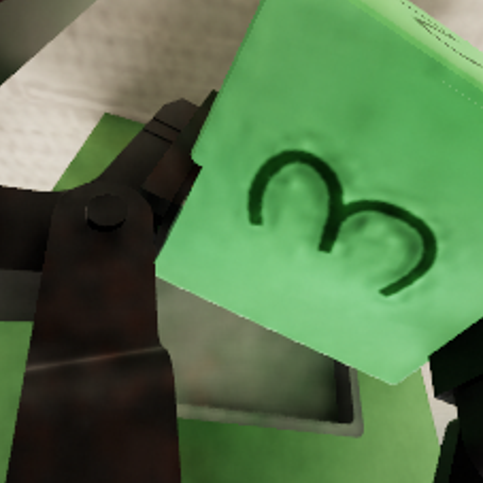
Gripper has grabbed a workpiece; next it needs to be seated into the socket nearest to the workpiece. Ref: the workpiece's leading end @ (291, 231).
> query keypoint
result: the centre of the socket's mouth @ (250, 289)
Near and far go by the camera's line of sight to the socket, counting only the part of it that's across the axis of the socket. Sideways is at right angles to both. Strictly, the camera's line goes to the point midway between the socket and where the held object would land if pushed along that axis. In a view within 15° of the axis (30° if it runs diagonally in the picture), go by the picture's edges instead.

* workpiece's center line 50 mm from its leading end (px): (391, 114)
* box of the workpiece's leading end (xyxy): [137, 125, 393, 389]
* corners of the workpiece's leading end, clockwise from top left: (222, 125), (373, 209), (393, 389), (137, 273)
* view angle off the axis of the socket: 32 degrees
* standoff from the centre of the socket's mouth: 30.0 mm
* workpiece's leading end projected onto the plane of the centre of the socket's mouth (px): (259, 278)

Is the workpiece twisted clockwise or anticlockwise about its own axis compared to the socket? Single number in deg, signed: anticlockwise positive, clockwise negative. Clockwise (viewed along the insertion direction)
-10

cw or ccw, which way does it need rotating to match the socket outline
ccw

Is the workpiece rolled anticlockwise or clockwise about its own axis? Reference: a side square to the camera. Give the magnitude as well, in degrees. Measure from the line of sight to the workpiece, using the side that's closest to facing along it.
anticlockwise, 22 degrees

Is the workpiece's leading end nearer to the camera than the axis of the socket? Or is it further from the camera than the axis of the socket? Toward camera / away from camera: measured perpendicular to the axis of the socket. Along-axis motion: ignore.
further

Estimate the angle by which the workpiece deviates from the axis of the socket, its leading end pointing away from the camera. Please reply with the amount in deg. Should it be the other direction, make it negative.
-7

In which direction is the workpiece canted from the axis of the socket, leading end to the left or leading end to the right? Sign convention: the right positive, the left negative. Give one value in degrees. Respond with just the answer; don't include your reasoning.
-5

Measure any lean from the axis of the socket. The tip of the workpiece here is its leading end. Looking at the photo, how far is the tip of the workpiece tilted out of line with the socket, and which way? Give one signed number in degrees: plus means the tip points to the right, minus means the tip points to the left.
-5°
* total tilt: 9 degrees
